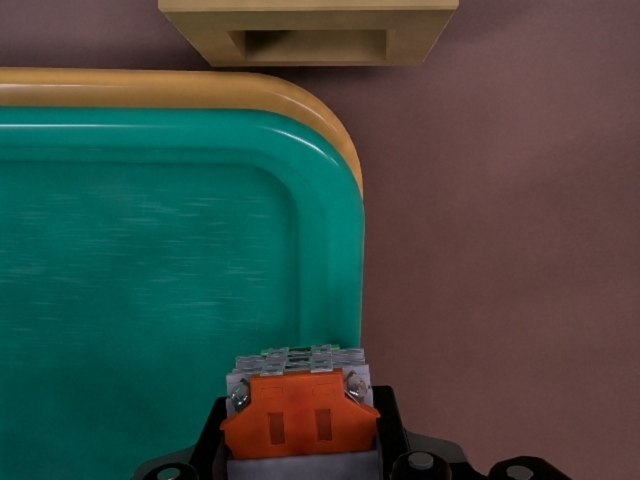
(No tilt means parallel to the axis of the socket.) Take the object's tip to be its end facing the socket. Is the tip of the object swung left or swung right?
It's swung left.
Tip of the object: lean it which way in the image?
Right
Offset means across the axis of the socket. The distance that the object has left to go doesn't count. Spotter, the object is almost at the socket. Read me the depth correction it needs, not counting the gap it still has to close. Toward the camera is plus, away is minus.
-2 mm
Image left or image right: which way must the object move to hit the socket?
Image right
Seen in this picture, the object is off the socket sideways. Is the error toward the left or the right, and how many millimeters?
Toward the left, 4 mm
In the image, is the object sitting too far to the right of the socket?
No
